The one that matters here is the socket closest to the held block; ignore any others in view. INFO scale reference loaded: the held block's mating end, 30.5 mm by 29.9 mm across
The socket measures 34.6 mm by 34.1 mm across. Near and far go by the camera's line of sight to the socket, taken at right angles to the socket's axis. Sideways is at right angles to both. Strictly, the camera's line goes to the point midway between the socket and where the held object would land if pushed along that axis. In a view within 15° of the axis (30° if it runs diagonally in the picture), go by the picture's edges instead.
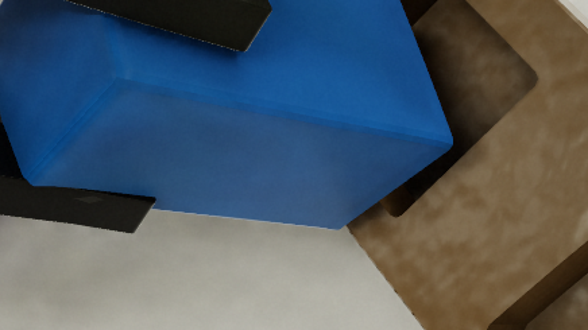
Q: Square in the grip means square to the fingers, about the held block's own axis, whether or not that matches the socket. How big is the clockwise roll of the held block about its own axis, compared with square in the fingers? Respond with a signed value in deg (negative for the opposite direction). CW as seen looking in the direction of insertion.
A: 15
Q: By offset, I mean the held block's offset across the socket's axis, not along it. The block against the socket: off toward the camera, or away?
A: away
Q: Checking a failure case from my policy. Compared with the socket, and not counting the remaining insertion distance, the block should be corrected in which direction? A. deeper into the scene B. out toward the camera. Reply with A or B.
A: B
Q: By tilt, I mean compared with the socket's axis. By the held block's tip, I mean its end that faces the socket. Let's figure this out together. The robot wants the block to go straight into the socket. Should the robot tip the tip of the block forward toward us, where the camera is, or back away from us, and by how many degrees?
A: Back away from us, 16 degrees.
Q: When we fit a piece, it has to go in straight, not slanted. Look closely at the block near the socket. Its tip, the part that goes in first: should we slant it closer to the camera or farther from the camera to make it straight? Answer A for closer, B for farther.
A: B
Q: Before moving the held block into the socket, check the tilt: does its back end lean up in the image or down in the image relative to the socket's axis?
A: Down
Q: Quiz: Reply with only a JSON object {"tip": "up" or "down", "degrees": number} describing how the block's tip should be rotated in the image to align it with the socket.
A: {"tip": "down", "degrees": 6}
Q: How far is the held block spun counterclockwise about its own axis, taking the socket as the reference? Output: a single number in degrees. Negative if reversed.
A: -16
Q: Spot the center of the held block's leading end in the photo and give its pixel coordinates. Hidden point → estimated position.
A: (366, 116)
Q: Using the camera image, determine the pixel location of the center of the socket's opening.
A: (405, 84)
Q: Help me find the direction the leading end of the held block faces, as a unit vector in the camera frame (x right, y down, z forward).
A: [0.78, 0.07, 0.63]
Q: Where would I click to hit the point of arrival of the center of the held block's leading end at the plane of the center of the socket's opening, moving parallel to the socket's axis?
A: (385, 122)
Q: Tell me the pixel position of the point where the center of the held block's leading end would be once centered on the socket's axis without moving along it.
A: (387, 76)
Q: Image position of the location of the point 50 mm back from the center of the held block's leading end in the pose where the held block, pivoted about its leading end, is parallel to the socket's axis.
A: (179, 50)
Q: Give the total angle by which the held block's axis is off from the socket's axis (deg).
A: 17 deg
